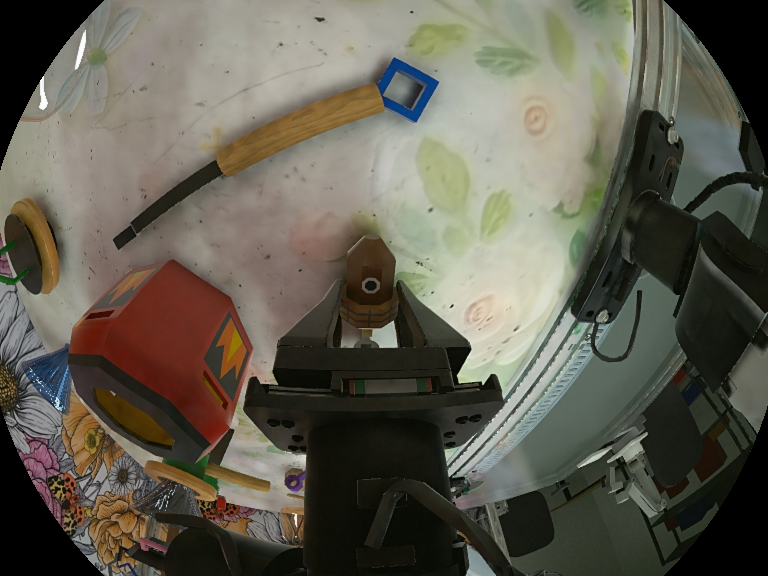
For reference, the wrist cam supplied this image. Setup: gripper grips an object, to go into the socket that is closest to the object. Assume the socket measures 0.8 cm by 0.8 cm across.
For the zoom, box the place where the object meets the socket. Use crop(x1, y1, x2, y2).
crop(310, 280, 410, 380)
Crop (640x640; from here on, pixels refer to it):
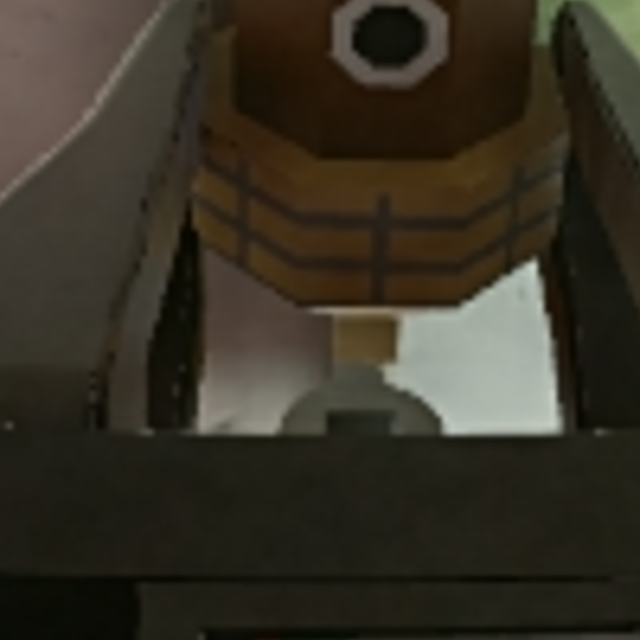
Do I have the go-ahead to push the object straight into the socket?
Not yet. Move the object 5.5 mm to the near side. Then slide it straight in.
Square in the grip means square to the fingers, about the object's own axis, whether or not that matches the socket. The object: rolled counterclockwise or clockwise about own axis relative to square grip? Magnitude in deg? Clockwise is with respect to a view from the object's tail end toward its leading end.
Unclear from this view: probably between 21° clockwise and 13° counterclockwise. I'd look again from closer, or from another side.
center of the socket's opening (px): [362, 436]
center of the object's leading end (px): [365, 343]
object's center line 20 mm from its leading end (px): [372, 191]
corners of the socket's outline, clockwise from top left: [324, 411], [396, 411], [400, 461], [326, 462]
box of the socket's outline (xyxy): [324, 411, 400, 462]
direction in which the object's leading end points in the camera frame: [-0.07, 0.87, 0.49]
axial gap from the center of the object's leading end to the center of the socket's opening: 8.8 mm
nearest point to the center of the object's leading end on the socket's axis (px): [364, 377]
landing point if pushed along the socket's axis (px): [362, 402]
